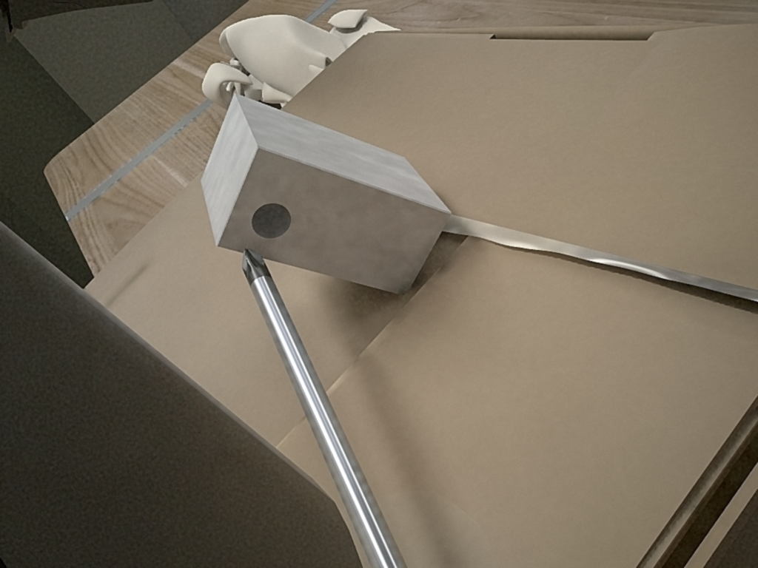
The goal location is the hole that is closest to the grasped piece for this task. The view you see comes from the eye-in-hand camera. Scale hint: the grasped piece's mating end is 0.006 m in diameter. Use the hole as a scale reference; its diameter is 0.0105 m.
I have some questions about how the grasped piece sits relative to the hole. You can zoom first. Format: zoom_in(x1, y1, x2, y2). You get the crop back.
zoom_in(150, 170, 290, 310)
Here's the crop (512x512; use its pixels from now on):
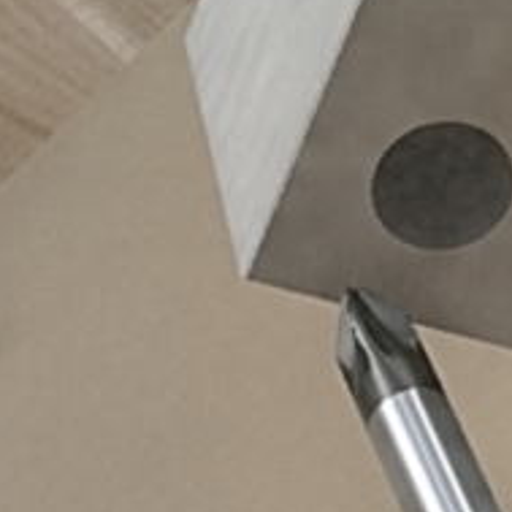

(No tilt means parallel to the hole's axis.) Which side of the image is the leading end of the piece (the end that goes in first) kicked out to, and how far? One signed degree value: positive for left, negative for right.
4°

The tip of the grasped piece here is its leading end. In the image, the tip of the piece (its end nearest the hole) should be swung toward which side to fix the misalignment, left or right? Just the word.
right

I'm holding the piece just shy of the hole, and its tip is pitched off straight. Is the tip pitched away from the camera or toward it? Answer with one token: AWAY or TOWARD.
TOWARD

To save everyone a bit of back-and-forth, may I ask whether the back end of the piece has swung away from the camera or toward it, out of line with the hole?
Away

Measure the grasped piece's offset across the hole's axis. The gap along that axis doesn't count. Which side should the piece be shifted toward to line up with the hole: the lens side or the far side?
the lens side

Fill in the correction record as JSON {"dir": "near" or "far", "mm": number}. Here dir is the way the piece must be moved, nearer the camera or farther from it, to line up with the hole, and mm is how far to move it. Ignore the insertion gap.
{"dir": "near", "mm": 4.6}

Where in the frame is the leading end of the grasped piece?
x=352, y=293

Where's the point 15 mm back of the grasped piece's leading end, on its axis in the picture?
x=414, y=430

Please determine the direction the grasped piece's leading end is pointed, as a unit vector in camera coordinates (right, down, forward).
[-0.40, -0.66, 0.63]

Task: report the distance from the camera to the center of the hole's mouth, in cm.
18.5 cm

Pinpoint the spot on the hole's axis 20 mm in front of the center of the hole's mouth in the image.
x=498, y=326

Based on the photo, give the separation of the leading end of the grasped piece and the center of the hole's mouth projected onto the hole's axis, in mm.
2.6 mm

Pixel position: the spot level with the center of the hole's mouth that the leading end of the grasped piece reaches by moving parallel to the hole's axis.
x=347, y=275

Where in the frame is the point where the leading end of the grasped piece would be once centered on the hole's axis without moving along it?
x=450, y=203
